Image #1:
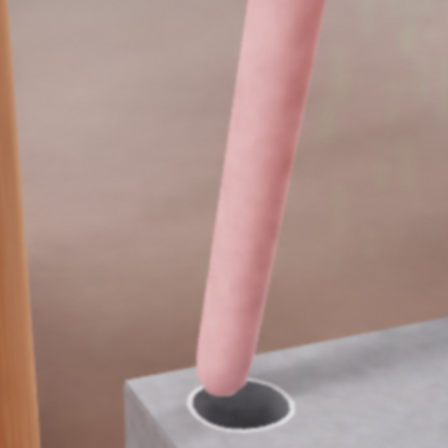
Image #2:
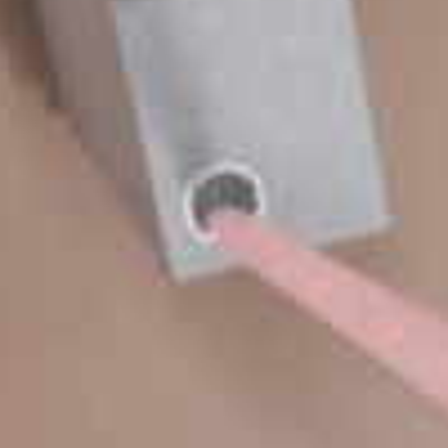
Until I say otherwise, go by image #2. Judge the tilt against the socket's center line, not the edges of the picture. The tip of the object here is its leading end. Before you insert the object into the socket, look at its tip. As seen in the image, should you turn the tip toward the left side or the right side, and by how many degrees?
The right side, 5 degrees
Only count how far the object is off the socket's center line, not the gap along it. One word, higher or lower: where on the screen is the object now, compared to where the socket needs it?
lower
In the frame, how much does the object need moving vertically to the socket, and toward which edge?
1 mm, toward the top edge
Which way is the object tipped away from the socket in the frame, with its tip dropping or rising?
dropping
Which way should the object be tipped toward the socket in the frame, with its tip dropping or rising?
rising
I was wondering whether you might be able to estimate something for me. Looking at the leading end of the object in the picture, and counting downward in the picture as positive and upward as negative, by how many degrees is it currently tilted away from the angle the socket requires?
+7°
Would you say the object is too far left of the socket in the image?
Yes
